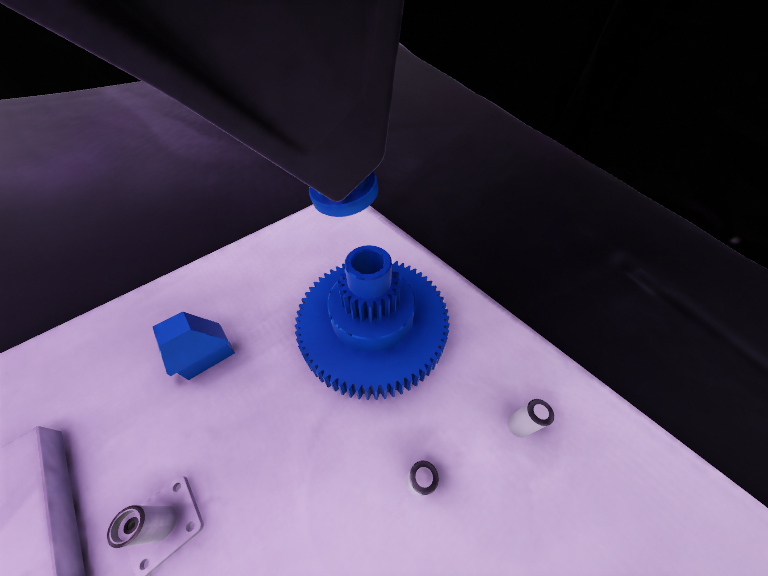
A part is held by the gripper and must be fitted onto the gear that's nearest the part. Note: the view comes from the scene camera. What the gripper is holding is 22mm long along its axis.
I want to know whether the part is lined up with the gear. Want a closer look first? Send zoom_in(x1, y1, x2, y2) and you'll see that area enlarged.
zoom_in(270, 140, 500, 370)
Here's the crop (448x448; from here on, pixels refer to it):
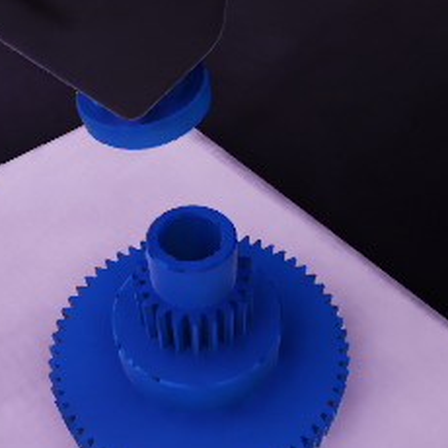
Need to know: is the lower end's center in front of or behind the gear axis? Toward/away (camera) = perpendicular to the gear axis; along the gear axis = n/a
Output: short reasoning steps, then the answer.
Lower end at (147, 107), gear at (191, 235)
Gap along the axis ≈ 31.1 mm
Pushed straight on, it lands at (169, 278)
Its miss has a component of 40.6 px toward the viewer
Scale that way ≈ 4.76 px/mm
Offset = 40.6 / 4.76 = 8.5 mm
Answer: in front
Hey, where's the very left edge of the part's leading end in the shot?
(84, 119)
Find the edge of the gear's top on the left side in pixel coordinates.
(144, 239)
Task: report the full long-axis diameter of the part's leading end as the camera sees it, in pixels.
130 px
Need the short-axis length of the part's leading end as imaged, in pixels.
81 px
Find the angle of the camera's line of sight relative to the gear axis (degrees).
42°
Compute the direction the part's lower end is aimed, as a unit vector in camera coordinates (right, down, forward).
[0.13, 0.56, 0.82]
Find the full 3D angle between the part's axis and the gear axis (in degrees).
8°
